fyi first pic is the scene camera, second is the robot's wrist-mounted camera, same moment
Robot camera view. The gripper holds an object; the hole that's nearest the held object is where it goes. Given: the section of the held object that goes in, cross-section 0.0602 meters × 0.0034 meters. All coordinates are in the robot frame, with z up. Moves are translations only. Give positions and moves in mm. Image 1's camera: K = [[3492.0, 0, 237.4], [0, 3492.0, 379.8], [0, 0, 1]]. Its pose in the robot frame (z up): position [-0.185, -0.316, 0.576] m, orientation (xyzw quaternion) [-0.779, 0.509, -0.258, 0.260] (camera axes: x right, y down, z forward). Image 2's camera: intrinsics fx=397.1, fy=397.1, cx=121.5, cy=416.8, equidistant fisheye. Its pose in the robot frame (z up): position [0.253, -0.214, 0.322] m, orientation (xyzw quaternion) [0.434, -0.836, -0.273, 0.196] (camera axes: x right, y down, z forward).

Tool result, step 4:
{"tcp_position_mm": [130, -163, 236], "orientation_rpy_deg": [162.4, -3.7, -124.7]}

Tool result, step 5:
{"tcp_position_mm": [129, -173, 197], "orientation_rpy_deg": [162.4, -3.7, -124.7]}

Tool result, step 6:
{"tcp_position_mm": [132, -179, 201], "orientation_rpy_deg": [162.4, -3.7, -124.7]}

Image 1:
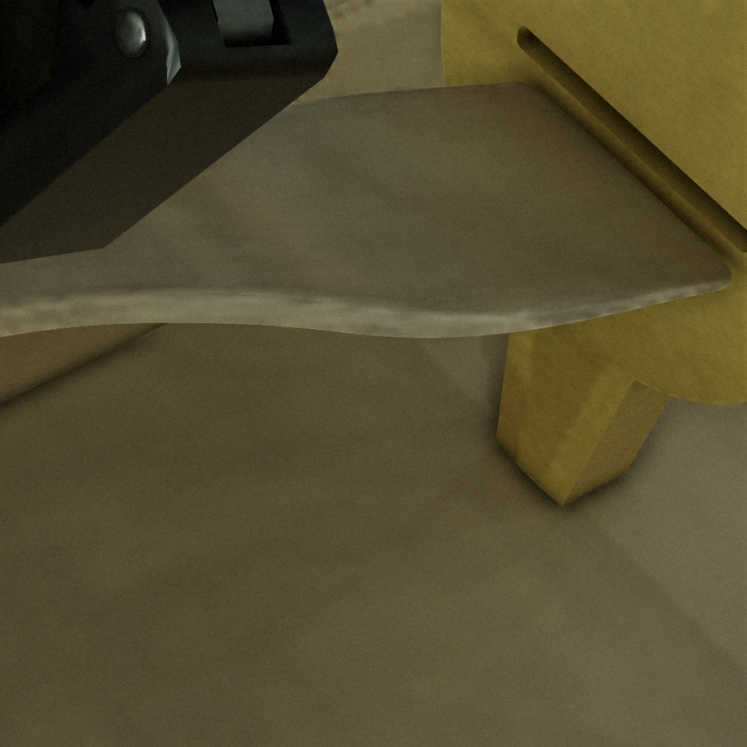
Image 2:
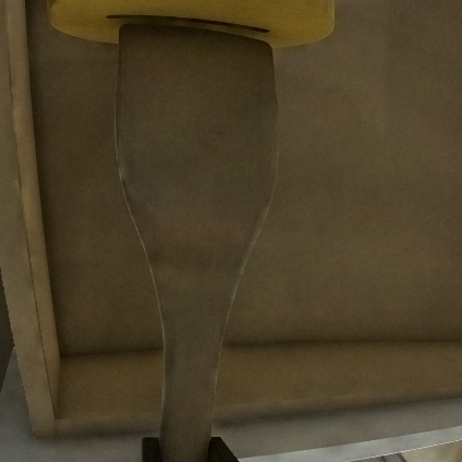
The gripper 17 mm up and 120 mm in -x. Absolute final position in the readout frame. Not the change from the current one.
[12, -179, 218]
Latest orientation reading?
[162.4, -3.7, -124.7]
